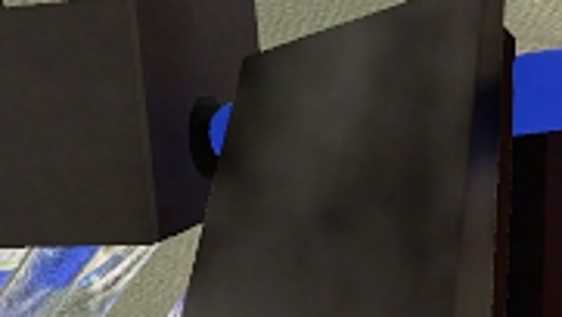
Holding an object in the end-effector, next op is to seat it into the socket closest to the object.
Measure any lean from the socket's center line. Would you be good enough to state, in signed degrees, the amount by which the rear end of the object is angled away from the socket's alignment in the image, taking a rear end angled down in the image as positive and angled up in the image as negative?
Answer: -3.4°

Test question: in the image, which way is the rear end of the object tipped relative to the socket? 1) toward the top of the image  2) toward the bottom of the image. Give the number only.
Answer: 1

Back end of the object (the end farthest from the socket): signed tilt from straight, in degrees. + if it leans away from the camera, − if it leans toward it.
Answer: -16.0°

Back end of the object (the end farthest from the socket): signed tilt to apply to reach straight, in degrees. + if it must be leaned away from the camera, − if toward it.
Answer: 16.0°

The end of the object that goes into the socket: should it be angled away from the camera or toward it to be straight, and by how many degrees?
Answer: Toward the camera, 16.0°

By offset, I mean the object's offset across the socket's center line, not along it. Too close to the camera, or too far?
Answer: Too close.

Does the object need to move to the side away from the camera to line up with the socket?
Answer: Yes

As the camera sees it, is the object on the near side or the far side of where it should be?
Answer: the near side
